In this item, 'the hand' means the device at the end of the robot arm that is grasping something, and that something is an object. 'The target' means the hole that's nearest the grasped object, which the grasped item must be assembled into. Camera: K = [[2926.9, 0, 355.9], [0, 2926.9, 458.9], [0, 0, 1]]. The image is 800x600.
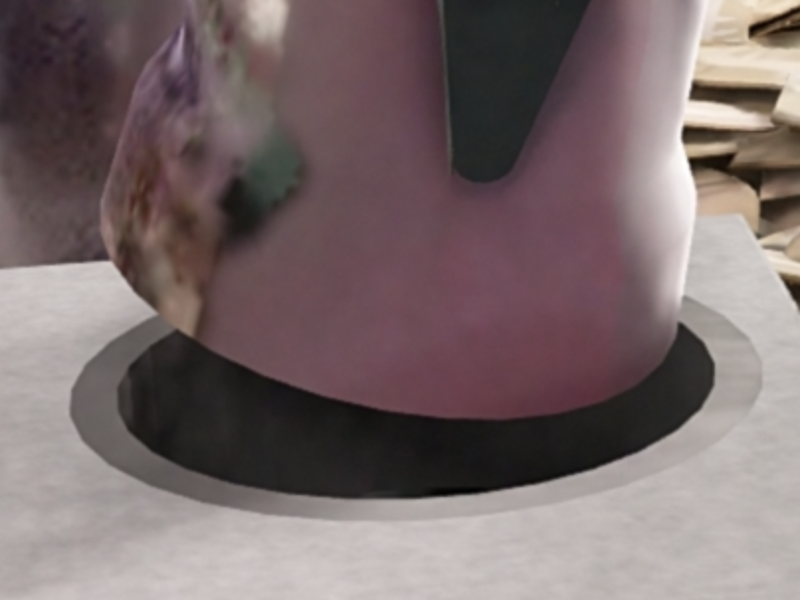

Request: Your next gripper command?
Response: Swing the object's upper end 14.0° to the left and 9.4° further from the camera, pivoting on its bottom. Shift the object 2.4 mm to the right and 2.9 mm nearer to the camera. Then push it straight in.
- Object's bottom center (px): (391, 256)
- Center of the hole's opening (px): (414, 376)
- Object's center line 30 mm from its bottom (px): (434, 65)
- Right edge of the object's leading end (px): (676, 303)
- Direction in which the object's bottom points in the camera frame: [-0.19, 0.83, 0.53]
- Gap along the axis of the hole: 17.1 mm
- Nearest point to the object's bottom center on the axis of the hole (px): (408, 262)
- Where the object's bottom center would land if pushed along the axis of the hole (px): (397, 369)
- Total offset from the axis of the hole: 3.8 mm
